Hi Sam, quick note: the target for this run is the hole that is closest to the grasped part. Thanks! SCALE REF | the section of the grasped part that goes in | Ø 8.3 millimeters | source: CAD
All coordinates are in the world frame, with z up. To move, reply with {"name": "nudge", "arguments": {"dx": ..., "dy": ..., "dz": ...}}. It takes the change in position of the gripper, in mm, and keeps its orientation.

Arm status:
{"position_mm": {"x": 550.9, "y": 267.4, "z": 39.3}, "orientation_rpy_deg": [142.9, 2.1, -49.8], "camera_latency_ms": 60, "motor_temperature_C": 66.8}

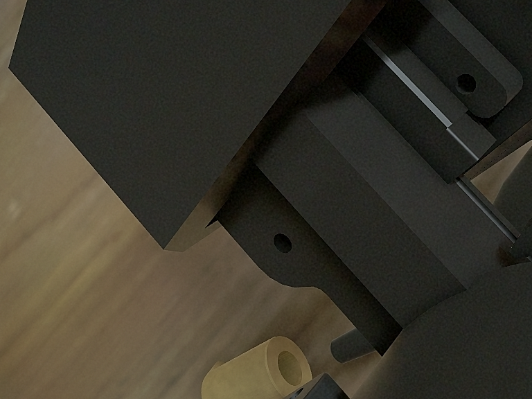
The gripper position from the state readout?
{"x": 550.9, "y": 267.4, "z": 39.3}
